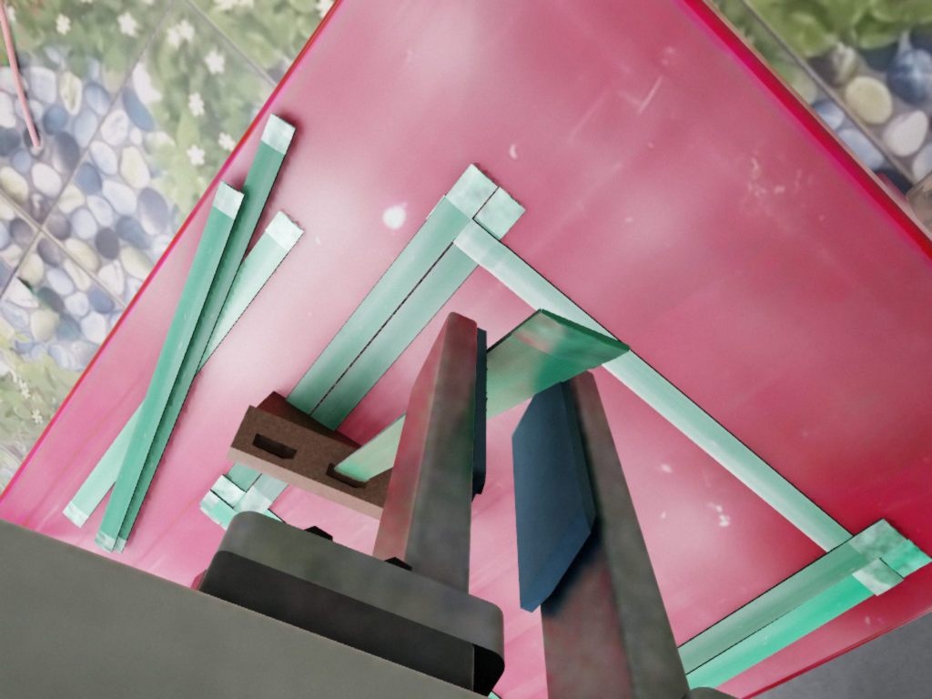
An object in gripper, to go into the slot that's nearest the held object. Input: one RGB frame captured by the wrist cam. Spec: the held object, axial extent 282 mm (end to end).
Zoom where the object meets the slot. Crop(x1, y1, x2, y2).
crop(290, 400, 390, 500)
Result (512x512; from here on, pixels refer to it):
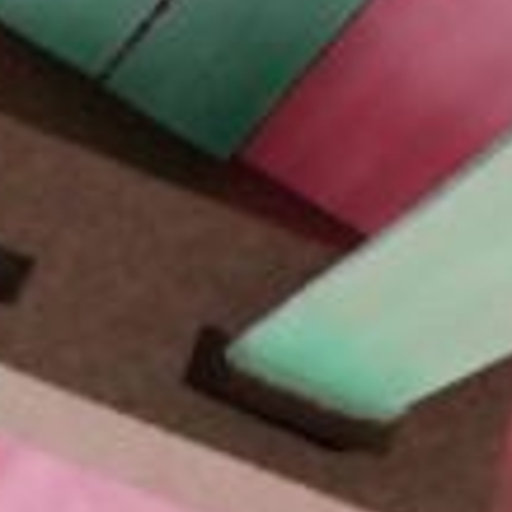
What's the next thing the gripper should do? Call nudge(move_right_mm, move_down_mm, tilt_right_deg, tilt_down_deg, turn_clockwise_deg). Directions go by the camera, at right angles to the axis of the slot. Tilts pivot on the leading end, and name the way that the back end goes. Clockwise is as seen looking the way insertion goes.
nudge(0.2, 0.1, 4, -4, 0)
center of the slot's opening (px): (292, 398)
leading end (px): (304, 387)
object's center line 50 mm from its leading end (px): (384, 338)
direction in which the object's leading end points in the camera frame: [-0.26, 0.22, 0.94]
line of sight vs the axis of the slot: 13°
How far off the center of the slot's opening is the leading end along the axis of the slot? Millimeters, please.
Can't tell exactly from nearly end-on: about 0 to 42 mm. A look from the side would help.
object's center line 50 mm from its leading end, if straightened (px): (424, 302)
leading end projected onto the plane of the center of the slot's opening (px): (290, 396)
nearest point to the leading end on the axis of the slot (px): (306, 388)
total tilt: 5°
